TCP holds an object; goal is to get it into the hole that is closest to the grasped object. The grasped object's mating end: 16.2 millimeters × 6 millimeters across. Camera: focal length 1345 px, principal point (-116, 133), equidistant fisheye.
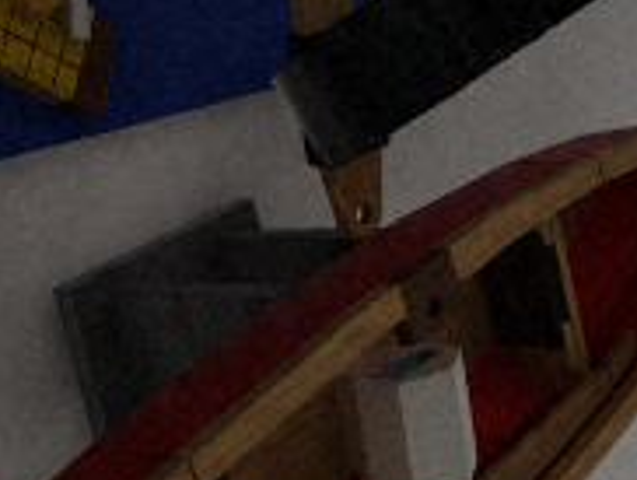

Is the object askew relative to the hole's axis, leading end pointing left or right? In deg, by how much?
2.4 degrees left
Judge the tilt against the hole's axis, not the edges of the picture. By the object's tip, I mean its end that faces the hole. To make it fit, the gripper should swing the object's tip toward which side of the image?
Right
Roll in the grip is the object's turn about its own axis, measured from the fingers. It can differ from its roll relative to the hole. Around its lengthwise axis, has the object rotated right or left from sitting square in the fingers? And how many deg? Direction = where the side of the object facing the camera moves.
Hard to tell from this view: somewhere between 27.0 degrees left and 2.0 degrees right. I'd look again from closer, or from another side.
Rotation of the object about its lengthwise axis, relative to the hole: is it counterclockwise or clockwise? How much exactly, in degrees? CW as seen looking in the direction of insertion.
Can't tell exactly from this view: probably between 31.0 degrees clockwise and 3.0 degrees clockwise. I'd look again from closer, or from another side.
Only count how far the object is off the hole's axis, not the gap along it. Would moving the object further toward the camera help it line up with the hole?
Yes
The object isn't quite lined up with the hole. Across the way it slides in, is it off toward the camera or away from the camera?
away
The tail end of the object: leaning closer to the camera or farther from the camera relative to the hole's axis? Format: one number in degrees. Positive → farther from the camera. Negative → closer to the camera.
-7.8
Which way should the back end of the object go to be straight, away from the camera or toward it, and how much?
Away from the camera, 7.8 degrees.
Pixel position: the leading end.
(362, 236)
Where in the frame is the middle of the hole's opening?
(407, 363)
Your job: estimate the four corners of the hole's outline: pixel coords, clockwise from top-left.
(375, 374), (417, 350), (439, 352), (397, 377)
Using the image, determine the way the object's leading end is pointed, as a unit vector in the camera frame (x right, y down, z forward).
[0.25, 0.94, 0.22]
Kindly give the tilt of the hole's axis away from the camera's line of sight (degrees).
70.9
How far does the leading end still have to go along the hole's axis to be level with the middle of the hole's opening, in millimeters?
34.8 mm
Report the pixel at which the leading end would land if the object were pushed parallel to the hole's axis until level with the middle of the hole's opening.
(384, 356)
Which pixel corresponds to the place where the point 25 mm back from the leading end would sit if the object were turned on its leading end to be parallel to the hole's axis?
(344, 147)
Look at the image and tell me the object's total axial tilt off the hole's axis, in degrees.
8.1
